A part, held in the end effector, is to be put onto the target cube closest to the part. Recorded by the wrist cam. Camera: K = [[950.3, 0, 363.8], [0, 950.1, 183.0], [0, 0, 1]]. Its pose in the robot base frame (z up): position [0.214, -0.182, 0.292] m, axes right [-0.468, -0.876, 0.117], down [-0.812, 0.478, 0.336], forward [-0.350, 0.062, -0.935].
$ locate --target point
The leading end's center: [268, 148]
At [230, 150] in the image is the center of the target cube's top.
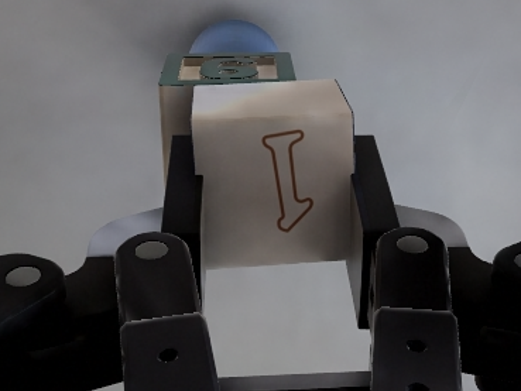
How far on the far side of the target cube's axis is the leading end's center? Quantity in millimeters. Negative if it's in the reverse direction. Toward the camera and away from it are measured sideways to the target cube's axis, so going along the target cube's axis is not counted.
-1
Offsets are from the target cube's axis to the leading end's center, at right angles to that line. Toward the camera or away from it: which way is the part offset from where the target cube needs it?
Toward
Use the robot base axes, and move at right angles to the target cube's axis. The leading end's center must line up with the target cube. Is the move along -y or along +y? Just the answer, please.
+y
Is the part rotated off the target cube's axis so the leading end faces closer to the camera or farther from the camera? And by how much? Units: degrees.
Farther, 1°
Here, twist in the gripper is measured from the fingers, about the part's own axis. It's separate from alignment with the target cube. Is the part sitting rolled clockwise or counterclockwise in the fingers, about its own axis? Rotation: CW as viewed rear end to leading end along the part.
Counterclockwise
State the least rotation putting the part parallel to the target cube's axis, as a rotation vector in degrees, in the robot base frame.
[-1, 0, 0]
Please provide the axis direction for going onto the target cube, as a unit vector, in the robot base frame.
[0.00, 0.00, -1.00]
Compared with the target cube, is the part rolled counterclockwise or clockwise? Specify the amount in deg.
Counterclockwise, 2°
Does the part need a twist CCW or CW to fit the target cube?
It needs a 2° twist CW.
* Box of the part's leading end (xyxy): [193, 77, 339, 217]
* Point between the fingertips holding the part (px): [274, 175]
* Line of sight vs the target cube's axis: 18°
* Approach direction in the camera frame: [-0.12, -0.34, 0.93]
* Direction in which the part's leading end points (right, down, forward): [-0.13, -0.32, 0.94]
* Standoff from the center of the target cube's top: 2 mm
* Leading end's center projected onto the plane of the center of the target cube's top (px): [268, 145]
